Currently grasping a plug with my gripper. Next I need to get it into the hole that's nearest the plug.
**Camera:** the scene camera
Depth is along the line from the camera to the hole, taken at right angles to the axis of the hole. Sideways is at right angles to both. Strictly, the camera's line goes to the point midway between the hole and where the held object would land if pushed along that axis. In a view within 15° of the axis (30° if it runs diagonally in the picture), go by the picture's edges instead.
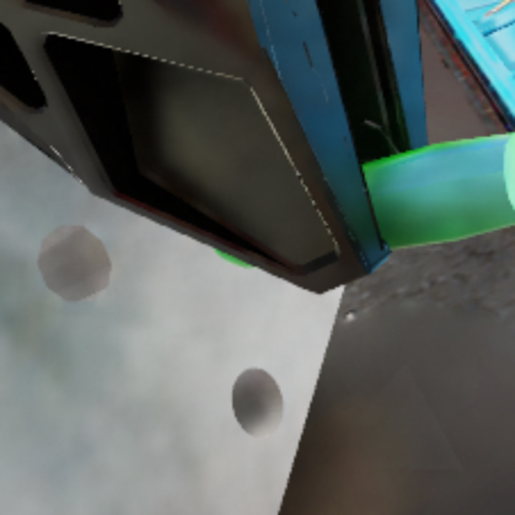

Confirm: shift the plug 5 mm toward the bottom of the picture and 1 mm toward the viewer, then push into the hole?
No. That move goes the wrong way. Swing the plug's tail end 10.1° toward the top of the picture, pivoting on its leading end. Move the plug 5 mm toward the top of the picture and 1 mm toward the viewer. Then push it straight in.
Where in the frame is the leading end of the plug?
(230, 237)
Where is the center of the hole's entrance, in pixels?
(75, 263)
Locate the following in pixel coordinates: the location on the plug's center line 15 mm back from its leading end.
(370, 209)
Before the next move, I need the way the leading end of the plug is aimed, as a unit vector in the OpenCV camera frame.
[-0.69, 0.08, 0.72]
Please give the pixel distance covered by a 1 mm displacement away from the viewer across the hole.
7.3
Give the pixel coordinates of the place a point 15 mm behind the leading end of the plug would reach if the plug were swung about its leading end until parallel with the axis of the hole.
(358, 177)
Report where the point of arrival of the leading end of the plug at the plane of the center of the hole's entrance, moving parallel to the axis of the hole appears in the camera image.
(101, 297)
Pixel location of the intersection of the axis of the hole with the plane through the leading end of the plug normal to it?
(199, 193)
